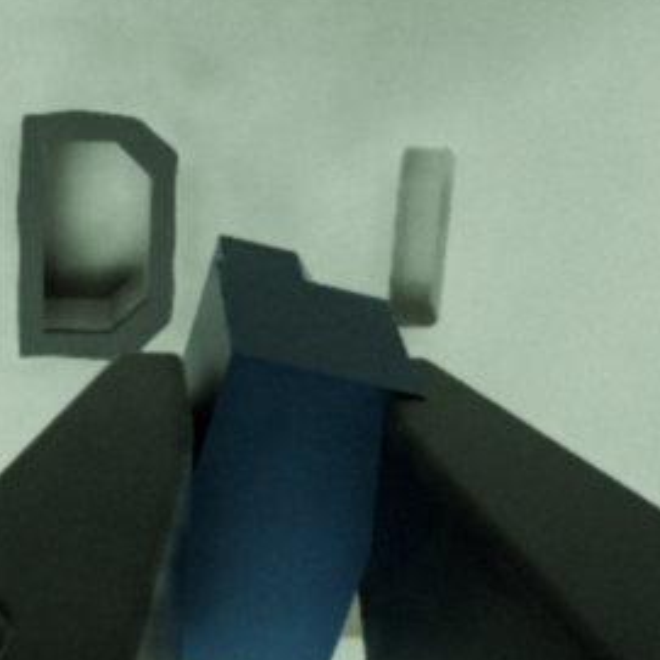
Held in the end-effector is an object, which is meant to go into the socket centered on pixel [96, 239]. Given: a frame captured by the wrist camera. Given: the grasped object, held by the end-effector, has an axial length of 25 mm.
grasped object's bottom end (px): (245, 358)
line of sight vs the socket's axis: 19.3°
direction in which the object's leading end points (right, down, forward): [0.03, -0.39, 0.92]
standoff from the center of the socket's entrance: 32 mm
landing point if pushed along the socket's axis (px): (212, 218)

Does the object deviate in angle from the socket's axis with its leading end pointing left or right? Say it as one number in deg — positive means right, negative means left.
1.2

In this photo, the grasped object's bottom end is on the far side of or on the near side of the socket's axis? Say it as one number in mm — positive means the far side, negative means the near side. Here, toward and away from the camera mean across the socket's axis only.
0

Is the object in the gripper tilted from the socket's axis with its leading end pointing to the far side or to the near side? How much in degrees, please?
near side, 0.5°
